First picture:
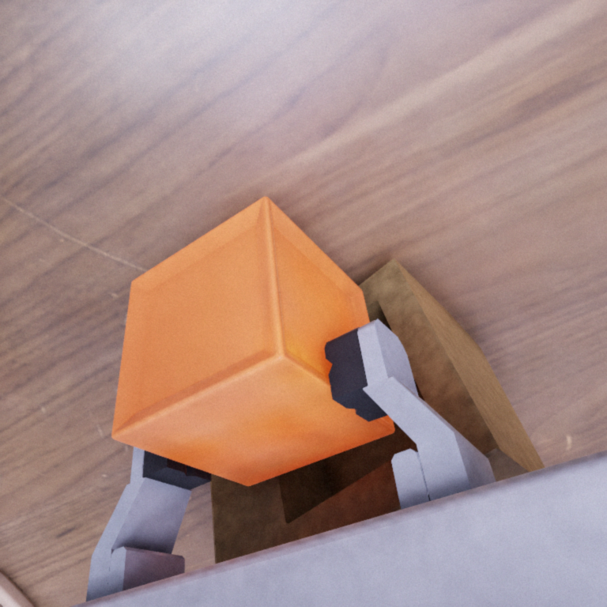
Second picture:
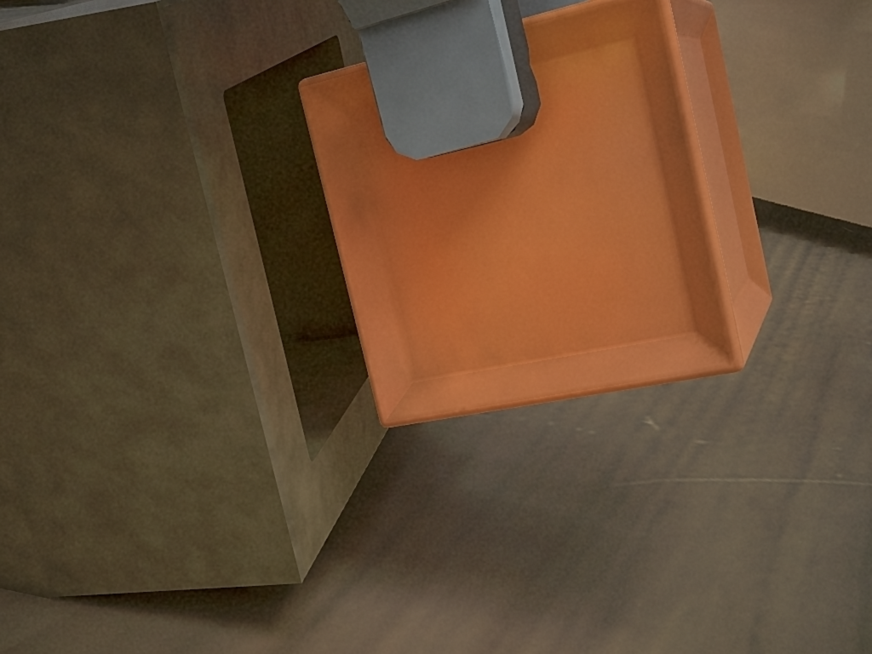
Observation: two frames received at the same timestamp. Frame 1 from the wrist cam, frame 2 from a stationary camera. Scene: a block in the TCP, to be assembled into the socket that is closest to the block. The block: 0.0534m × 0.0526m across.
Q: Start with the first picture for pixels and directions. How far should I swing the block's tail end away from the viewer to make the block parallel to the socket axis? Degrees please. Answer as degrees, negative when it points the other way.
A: 7.5

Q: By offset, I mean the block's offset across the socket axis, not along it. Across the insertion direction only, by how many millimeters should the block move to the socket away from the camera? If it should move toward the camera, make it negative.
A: -2.8 mm

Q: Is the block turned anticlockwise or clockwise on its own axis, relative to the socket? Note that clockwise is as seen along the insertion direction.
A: clockwise

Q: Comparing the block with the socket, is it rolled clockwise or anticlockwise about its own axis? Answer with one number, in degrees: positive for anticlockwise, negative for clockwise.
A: -10.3

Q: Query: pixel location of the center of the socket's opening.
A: [334, 404]

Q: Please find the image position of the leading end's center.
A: [307, 385]

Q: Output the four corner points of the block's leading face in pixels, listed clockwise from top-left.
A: [242, 350], [363, 289], [397, 433], [248, 488]

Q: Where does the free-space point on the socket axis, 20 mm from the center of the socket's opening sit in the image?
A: [296, 380]

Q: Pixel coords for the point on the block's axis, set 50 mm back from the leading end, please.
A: [201, 317]

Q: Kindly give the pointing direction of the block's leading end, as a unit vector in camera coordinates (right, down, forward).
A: [0.56, 0.46, 0.68]

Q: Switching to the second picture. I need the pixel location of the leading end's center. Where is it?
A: [400, 236]

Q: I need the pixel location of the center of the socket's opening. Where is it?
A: [325, 231]

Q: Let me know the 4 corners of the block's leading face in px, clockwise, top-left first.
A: [293, 80], [418, 78], [482, 354], [379, 430]

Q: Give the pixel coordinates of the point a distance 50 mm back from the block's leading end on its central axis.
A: [700, 170]

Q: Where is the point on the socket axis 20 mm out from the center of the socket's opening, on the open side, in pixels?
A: [440, 216]

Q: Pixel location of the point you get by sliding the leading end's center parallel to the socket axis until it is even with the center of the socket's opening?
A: [330, 245]

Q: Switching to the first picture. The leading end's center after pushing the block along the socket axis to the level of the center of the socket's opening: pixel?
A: [330, 399]
